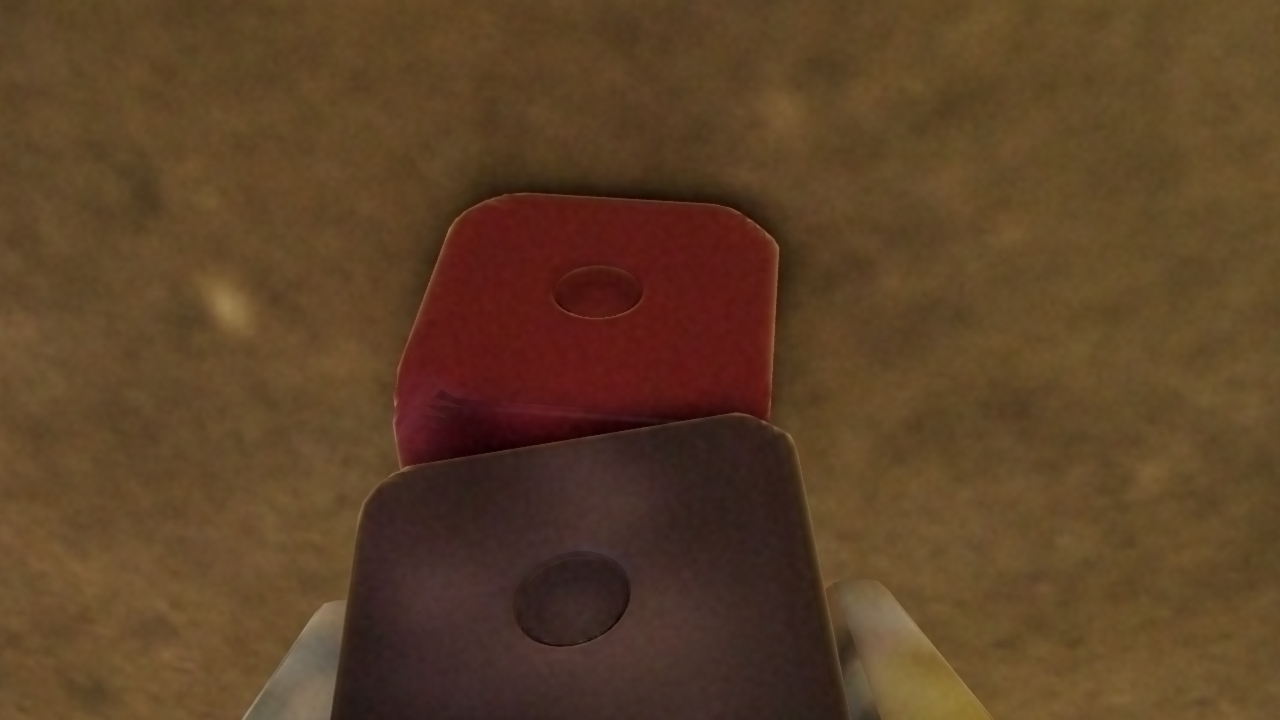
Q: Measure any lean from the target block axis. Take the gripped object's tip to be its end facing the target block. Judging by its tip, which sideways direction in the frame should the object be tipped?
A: Right

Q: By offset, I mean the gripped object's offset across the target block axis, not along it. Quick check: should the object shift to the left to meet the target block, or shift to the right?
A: It should shift to the left.

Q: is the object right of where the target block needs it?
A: yes

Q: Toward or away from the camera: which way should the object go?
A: Away from the camera

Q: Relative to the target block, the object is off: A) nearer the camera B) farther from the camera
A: A

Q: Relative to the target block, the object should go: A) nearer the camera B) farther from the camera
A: B

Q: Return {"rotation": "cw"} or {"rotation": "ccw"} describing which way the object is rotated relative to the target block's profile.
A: {"rotation": "ccw"}

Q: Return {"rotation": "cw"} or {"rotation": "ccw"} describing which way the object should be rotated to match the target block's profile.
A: {"rotation": "cw"}
